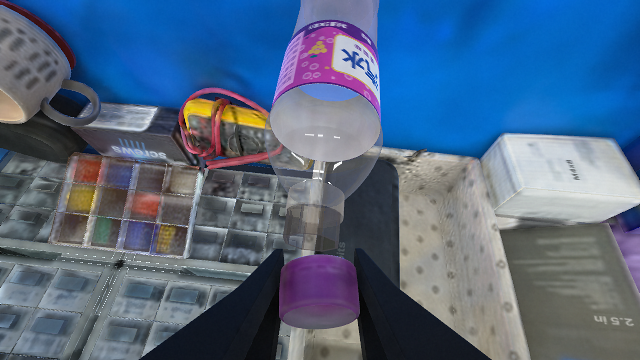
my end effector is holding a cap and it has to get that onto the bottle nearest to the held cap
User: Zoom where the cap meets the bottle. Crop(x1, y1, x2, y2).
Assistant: crop(240, 220, 380, 360)
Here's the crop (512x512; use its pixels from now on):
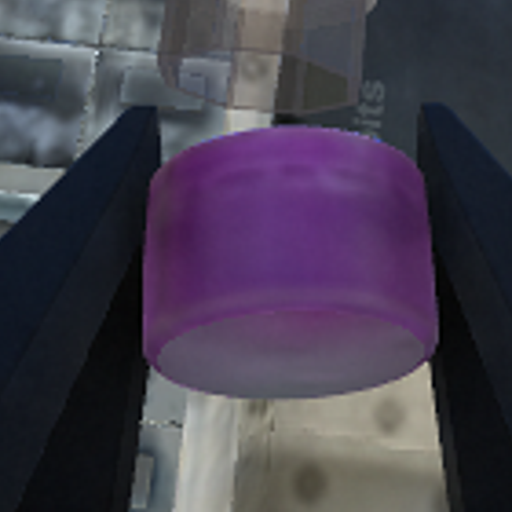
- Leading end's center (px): (286, 193)
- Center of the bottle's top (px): (259, 83)
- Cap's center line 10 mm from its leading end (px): (289, 286)
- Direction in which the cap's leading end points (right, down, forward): [-0.03, -0.72, 0.69]
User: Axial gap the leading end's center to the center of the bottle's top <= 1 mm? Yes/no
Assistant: No
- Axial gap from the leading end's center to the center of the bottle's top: 11.9 mm
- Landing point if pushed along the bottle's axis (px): (296, 87)
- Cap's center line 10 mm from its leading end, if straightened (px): (277, 291)
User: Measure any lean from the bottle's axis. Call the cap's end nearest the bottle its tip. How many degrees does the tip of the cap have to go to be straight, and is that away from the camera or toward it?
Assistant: 13°, toward the camera
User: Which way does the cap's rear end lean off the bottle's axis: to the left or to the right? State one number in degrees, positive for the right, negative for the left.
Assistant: 7
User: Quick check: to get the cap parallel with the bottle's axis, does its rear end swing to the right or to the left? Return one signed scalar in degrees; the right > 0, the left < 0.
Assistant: -7
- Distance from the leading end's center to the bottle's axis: 4.3 mm
